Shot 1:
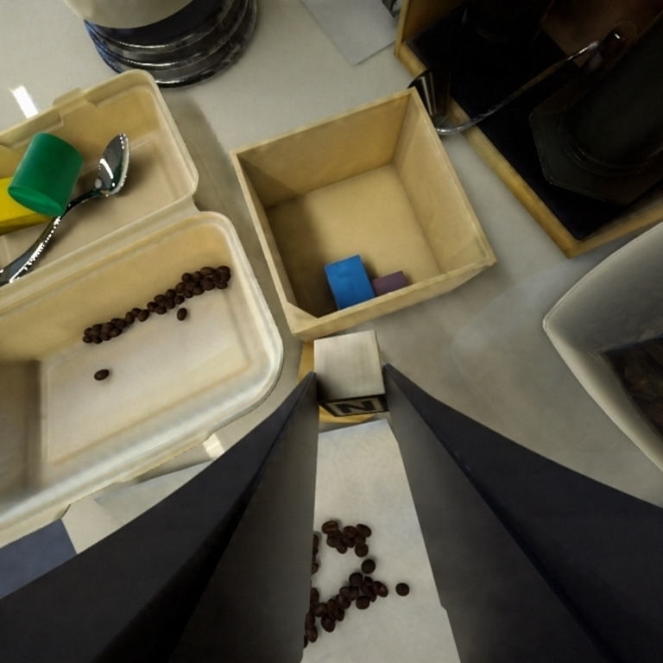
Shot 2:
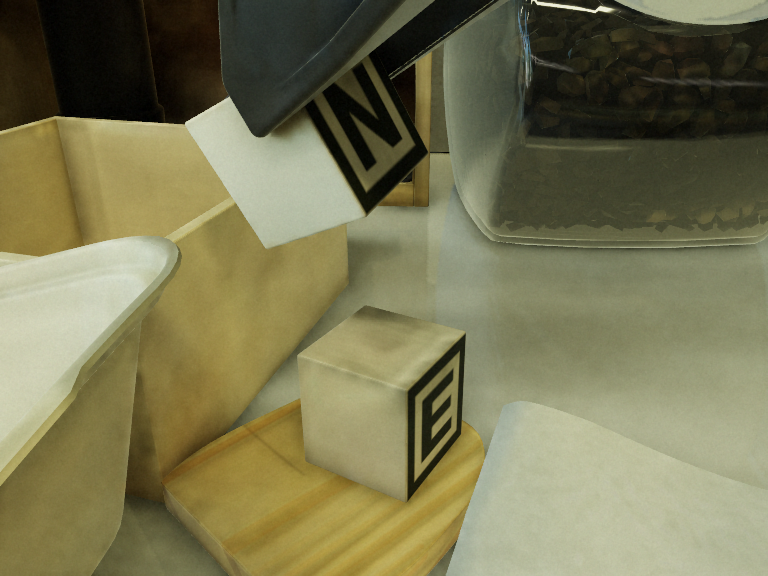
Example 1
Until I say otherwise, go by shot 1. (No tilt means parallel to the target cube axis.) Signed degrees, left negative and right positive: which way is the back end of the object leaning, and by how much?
-14°
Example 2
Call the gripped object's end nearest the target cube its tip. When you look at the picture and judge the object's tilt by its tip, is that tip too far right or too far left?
The tip is too far right.
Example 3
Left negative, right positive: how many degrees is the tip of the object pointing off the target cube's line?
14°
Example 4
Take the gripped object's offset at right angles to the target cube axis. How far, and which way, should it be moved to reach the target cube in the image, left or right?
2.0 mm right
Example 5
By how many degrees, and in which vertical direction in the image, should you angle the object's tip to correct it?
24° up
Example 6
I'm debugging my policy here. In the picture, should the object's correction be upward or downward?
Downward
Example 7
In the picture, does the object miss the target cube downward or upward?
It misses upward in the picture.
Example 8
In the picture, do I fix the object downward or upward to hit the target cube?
Fix it downward in the picture.
